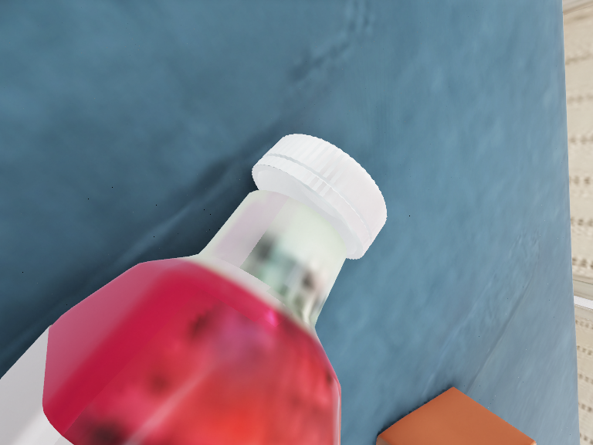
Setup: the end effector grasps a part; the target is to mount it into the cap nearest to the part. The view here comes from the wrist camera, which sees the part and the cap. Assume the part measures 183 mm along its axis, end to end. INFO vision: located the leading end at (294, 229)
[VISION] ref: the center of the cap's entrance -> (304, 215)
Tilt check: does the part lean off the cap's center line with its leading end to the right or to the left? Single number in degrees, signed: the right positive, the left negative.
-7
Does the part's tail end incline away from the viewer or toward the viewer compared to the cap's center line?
Toward
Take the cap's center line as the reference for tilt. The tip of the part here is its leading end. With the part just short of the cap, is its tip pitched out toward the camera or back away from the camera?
Back away from the camera
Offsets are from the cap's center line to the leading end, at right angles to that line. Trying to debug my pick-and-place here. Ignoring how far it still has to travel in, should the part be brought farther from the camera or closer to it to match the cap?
Closer
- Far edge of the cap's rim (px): (295, 226)
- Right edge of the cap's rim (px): (352, 254)
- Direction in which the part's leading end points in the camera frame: [0.49, -0.77, 0.41]
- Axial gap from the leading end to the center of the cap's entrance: 5 mm
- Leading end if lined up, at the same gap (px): (294, 227)
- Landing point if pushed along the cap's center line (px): (304, 217)
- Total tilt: 12°
